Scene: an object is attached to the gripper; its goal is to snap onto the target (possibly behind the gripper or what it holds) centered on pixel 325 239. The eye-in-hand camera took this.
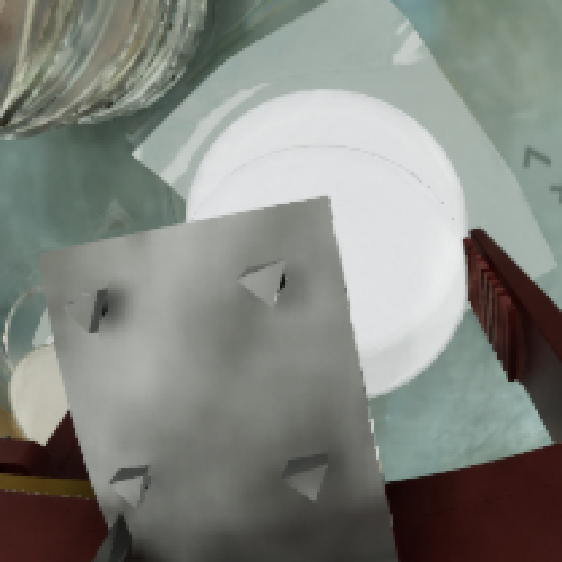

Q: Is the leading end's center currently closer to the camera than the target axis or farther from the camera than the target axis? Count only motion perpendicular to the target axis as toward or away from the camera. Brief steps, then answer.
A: Leading end at [323, 290], target at [325, 239]
Gap along the axis ≈ 6.8 mm
Pushed straight on, it lands at [324, 280]
Its miss has a component of 41.1 px farther from the camera
Scale that way ≈ 3.08 px/mm
Offset = 41.1 / 3.08 = 13.3 mm
=> Farther

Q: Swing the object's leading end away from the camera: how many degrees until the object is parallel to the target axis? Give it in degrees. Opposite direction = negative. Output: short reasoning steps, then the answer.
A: Leading end at [323, 290]
10 mm back along its center line: [323, 308]
If it were straight, that would be at [322, 307]
The difference has a component of 1.0 px farther from the camera
At about 3.19 px/mm, that's 1.0 / 3.19 = 0.3 mm
Its rear end leans asin(0.3 / 10) = 2° that way, so its leading end points closer to the camera
=> 2

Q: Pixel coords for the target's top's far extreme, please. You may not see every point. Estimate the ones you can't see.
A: [320, 359]

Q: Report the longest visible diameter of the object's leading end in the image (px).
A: 286 px

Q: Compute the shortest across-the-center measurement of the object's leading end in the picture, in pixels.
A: 254 px

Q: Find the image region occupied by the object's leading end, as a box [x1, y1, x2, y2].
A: [181, 144, 466, 400]

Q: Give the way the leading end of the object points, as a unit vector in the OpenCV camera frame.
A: [-0.05, -0.35, 0.93]

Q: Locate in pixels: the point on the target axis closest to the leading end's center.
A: [325, 248]

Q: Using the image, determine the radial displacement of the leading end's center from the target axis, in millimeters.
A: 13.4 mm
